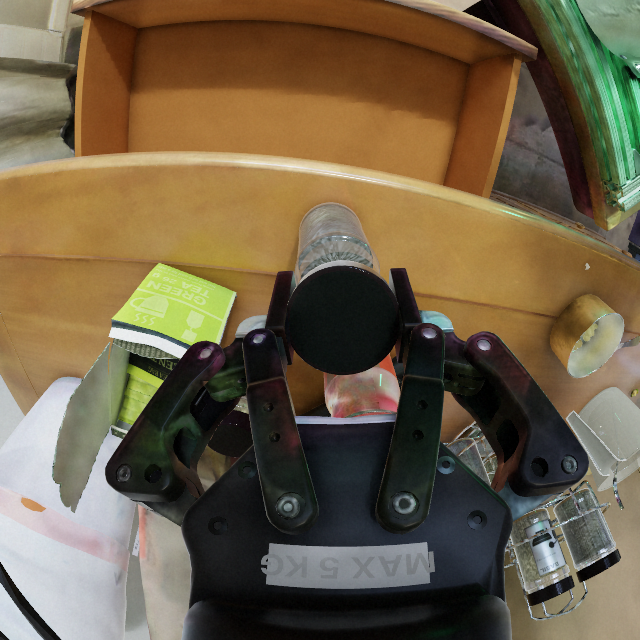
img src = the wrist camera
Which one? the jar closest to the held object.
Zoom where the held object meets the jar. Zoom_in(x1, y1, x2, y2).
zoom_in(220, 210, 410, 400)
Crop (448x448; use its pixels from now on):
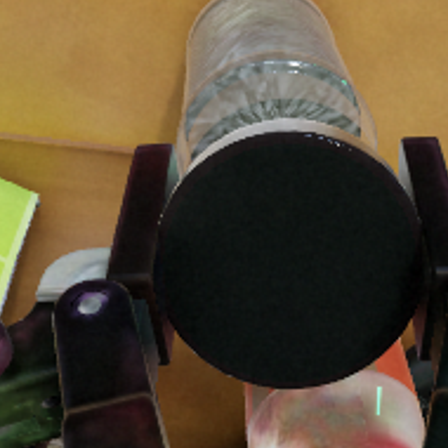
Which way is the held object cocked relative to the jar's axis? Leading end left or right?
right
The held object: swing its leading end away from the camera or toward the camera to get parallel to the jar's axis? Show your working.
Leading end at [289, 244]
10 mm back along its center line: [289, 263]
If it were straight, that would be at [295, 277]
The difference has a component of 13.3 px toward the camera
At about 4.96 px/mm, that's 13.3 / 4.96 = 2.7 mm
Its back end leans asin(2.7 / 10) = 16° that way, so its leading end points away from the camera
=> toward
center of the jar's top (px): [278, 158]
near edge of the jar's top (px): [262, 63]
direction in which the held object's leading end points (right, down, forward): [0.07, -0.33, 0.94]
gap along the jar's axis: 33.9 mm
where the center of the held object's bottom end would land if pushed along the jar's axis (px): [276, 158]
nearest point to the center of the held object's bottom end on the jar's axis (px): [292, 244]
